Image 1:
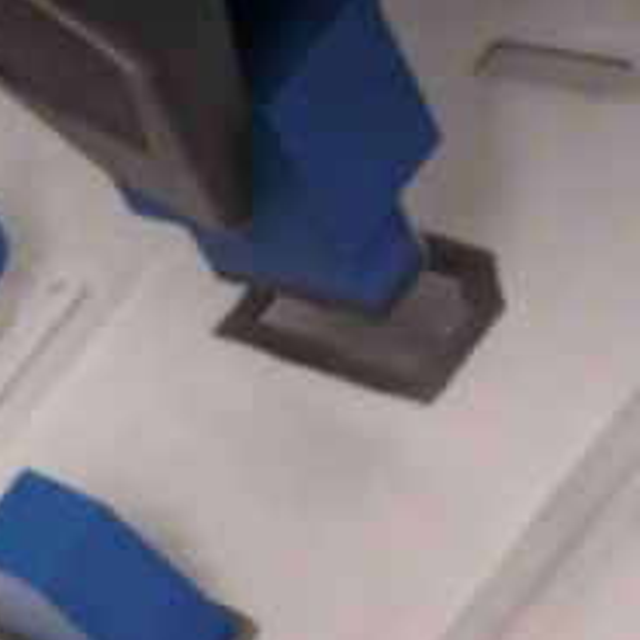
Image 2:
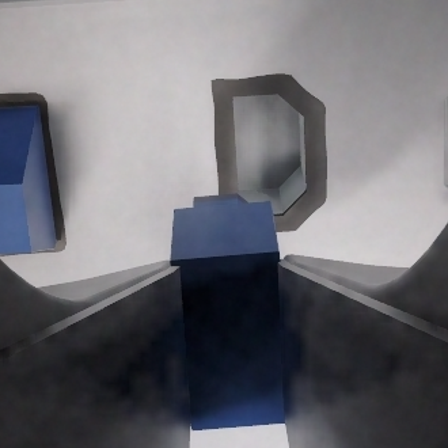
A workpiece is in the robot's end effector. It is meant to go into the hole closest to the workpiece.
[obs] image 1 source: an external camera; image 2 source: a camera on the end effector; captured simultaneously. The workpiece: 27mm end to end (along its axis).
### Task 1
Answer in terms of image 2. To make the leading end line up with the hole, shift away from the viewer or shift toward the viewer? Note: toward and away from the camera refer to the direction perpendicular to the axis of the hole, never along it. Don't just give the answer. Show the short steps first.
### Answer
Image 2: leading end at (229, 253), hole at (270, 156)
Image 1: leading end at (327, 263), hole at (367, 301)
Let g be the gap along the axis, d the offset away from image 2's camera, and s the offset to the right in image 2
s ≈ -6.8 mm
In image 2 it looks 11.8 mm out along the axis: 0.33 g + 0.94 d + 0.06 s = 11.8
In image 1 it looks 4.2 mm out along the axis: 0.69 g - 0.59 d + 0.42 s = 4.2
Solving: g = 16.4 mm, d = 7.2 mm
Answer: Toward
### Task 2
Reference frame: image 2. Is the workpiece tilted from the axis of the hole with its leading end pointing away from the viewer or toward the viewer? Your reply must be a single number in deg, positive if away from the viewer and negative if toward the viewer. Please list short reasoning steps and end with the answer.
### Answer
Leading end at (229, 253)
20 mm back along its center line: (232, 318)
If it were straight, that would be at (231, 323)
The difference has a component of 5.2 px toward the viewer
At about 7.68 px/mm, that's 5.2 / 7.68 = 0.7 mm
Its rear end leans asin(0.7 / 20) = 2° that way, so its leading end points away from the viewer
Answer: 2
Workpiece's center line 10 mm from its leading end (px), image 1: (280, 181)
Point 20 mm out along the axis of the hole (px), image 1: (288, 153)
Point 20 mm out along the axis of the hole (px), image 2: (278, 207)
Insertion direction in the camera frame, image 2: [-0.01, -0.41, 0.91]
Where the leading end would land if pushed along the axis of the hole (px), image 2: (227, 207)
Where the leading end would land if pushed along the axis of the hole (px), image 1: (391, 382)
